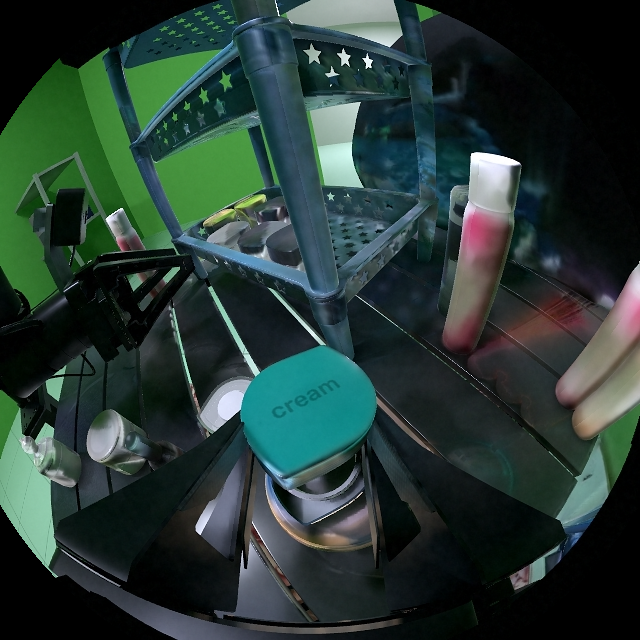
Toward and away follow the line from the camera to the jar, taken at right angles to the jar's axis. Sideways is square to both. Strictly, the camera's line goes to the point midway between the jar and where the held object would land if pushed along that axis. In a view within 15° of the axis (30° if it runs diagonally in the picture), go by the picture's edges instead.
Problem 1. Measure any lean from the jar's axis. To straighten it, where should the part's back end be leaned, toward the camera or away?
It should be leaned toward the camera.

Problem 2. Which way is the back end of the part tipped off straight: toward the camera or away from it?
The back end is tipped away from the camera.

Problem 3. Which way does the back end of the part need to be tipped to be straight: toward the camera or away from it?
The back end needs to be tipped toward the camera.

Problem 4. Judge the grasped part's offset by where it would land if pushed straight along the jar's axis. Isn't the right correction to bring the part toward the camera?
Yes

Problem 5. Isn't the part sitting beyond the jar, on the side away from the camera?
Yes

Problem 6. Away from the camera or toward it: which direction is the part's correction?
Toward the camera.

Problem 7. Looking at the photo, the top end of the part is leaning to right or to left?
right
